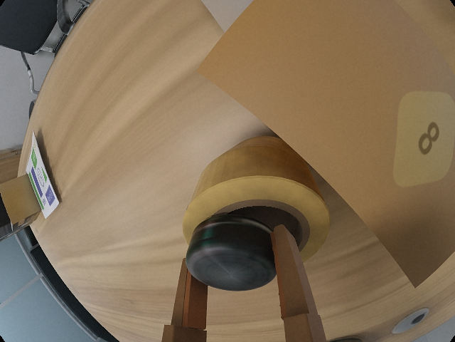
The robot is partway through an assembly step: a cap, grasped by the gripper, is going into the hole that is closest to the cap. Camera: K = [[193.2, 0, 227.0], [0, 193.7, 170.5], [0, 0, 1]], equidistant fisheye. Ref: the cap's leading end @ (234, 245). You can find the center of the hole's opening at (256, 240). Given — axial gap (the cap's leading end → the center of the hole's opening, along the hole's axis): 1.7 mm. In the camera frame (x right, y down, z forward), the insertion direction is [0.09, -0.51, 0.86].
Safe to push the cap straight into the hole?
Not yet. Shift the cap 10.4 mm to the right and 1.7 mm nearer to the camera. Then guide it straight in.
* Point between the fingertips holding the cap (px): (234, 252)
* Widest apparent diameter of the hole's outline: 92 px
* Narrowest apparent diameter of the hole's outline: 59 px
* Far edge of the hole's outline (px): (254, 264)
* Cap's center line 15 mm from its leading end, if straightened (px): (232, 272)
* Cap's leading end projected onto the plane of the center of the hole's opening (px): (234, 242)
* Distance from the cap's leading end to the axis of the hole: 10.6 mm
